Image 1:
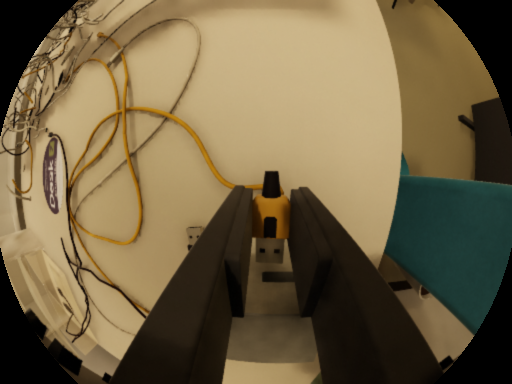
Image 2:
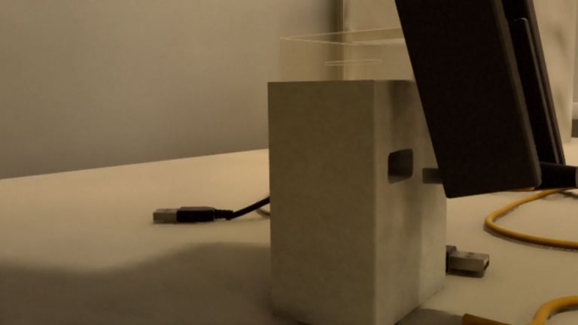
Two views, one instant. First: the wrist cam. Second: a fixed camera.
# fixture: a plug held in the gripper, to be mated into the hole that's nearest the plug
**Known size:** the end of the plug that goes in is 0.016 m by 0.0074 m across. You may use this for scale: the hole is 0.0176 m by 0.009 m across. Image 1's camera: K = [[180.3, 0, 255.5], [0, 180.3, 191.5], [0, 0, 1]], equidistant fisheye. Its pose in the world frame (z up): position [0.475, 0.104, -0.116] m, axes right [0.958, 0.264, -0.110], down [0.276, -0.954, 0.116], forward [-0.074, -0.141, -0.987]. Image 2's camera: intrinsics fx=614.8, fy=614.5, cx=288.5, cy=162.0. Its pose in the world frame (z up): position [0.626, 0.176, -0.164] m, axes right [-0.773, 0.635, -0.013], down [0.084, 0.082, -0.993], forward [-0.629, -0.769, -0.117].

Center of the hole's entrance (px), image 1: (280, 276)
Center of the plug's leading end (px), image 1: (269, 260)
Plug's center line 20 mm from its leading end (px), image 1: (270, 218)
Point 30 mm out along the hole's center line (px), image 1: (282, 211)
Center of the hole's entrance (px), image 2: (400, 165)
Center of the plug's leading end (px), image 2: (430, 174)
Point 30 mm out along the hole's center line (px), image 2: (508, 172)
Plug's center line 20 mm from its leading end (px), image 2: (500, 175)
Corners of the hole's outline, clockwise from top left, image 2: (387, 153), (413, 147), (412, 177), (387, 185)
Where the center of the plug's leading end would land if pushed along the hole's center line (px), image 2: (408, 172)
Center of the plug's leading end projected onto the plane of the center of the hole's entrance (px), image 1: (269, 273)
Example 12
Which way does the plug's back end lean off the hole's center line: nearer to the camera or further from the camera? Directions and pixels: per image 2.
Nearer
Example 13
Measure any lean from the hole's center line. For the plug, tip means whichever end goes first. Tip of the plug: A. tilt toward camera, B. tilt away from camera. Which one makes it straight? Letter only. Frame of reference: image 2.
A
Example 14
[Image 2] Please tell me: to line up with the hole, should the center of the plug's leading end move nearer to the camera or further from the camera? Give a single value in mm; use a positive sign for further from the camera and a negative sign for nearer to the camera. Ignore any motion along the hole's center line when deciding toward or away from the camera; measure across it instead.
-6
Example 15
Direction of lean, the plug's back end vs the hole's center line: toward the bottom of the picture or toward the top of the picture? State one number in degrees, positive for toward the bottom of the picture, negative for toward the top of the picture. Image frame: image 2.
-3
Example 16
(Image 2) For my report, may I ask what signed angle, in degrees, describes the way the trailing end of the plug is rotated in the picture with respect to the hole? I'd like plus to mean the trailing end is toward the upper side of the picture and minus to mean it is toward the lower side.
+3°
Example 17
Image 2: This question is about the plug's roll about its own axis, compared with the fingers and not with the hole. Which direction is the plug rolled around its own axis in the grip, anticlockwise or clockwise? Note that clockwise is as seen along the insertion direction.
Clockwise
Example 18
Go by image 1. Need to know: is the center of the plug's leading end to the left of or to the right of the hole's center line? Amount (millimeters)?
5 mm left
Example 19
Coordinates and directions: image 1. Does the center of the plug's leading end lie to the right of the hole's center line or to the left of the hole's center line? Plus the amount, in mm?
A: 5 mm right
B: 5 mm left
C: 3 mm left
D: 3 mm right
B
